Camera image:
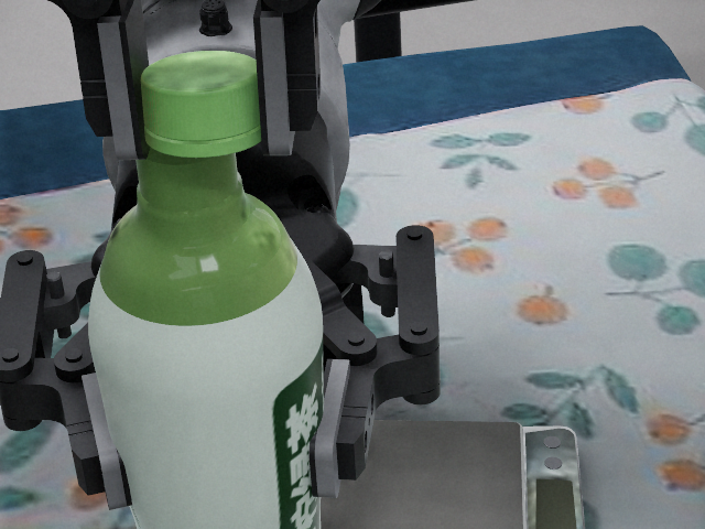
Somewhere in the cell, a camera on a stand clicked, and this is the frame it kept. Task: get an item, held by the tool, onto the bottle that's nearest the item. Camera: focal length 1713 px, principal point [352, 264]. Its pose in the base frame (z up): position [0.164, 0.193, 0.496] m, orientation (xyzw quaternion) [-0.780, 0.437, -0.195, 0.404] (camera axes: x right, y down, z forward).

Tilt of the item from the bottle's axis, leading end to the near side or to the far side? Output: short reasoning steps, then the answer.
If it were straight, the item would be seen about 58° from end-on
It's seen about 68° from end-on
Its top leans 68 - 58 = 10° to the far side, so its leading end points to the near side
So: near side

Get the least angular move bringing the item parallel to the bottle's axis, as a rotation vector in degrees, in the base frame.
[5, -9, 0]

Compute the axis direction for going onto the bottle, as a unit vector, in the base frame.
[0.00, 0.00, -1.00]

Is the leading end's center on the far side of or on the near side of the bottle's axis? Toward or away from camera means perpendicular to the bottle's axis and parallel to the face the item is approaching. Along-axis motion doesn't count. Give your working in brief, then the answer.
Leading end at [207, 134], bottle at [183, 137]
Gap along the axis ≈ 4.5 mm
Pushed straight on, it lands at [208, 149]
Its miss has a component of 15.2 px to the near side
Scale that way ≈ 2.14 px/mm
Offset = 15.2 / 2.14 = 7.1 mm
So: near side

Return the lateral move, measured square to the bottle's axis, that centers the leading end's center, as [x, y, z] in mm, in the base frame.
[1.5, 9.1, 0.0]

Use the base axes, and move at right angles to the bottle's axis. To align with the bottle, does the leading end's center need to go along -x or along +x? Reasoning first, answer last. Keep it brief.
Move right ≈ -5.9 mm, along [0.65, -0.76, 0.00]
Move to the far side ≈ 7.1 mm, along [0.76, 0.65, 0.00]
x: -5.9 × 0.65 + 7.1 × 0.76 = 1.6 mm
So: +x

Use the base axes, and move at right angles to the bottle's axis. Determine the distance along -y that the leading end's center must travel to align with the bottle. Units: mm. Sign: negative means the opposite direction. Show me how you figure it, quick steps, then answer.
Move right ≈ -5.9 mm, along [0.65, -0.76, 0.00]
Move to the far side ≈ 7.1 mm, along [0.76, 0.65, 0.00]
y: -5.9 × -0.76 + 7.1 × 0.65 = 9.1 mm
So: -9.1

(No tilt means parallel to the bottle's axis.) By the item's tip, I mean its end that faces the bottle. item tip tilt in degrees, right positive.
-2

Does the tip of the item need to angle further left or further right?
Further right
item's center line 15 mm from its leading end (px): [202, 76]
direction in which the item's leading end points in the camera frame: [0.04, 0.89, 0.44]
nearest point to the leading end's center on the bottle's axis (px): [181, 121]
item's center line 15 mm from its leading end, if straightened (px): [200, 81]
